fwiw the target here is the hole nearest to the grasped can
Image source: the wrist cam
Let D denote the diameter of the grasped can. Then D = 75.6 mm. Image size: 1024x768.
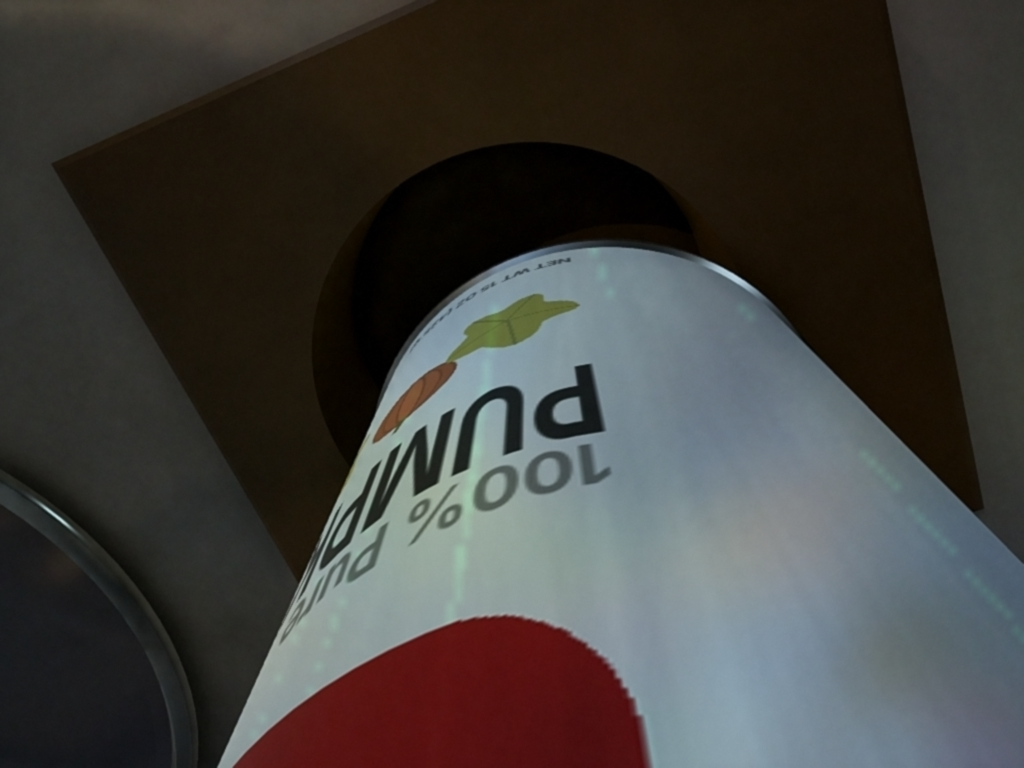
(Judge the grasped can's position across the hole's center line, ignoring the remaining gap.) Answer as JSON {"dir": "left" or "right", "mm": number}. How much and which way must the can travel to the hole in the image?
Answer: {"dir": "left", "mm": 9.2}

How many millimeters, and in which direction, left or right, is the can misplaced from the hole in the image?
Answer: 9.2 mm, right

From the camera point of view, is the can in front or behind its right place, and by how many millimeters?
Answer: Behind, 14.0 mm

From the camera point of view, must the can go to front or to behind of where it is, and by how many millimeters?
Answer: To front, 14.0 mm
